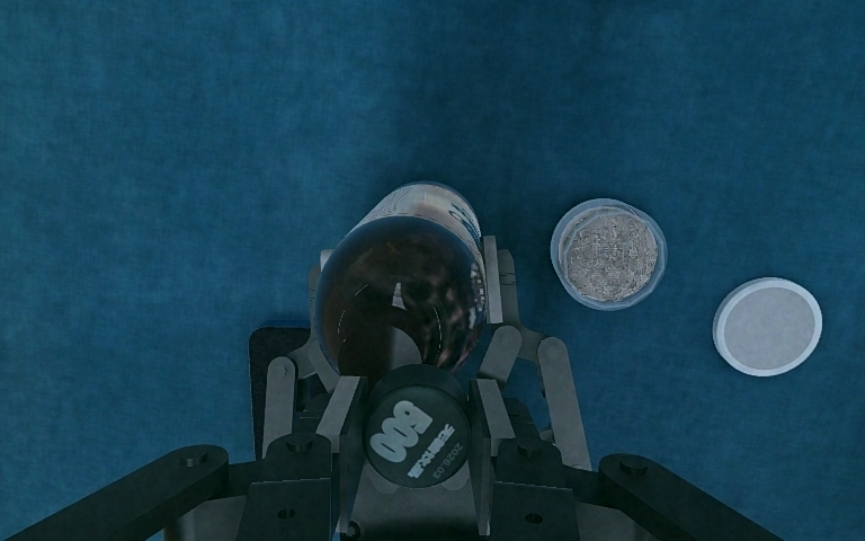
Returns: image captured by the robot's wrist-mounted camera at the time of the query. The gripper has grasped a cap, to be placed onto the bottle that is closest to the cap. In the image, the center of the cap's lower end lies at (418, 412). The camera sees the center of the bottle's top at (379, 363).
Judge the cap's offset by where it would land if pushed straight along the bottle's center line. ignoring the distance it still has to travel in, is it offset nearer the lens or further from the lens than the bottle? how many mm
further from the lens, 7 mm

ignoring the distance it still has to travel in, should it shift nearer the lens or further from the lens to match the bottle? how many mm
nearer the lens, 7 mm

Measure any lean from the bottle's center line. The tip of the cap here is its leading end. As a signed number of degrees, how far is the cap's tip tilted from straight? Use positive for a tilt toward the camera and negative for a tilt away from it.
-4°

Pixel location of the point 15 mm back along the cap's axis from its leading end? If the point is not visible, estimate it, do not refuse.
(416, 438)

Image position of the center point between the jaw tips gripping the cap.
(417, 422)

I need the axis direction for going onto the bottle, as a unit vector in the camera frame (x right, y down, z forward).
[0.06, -0.25, 0.97]

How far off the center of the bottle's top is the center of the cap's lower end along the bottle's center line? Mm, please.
8 mm

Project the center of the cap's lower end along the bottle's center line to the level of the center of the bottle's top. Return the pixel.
(420, 398)

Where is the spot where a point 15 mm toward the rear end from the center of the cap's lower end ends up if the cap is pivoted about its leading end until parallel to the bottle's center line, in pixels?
(413, 440)
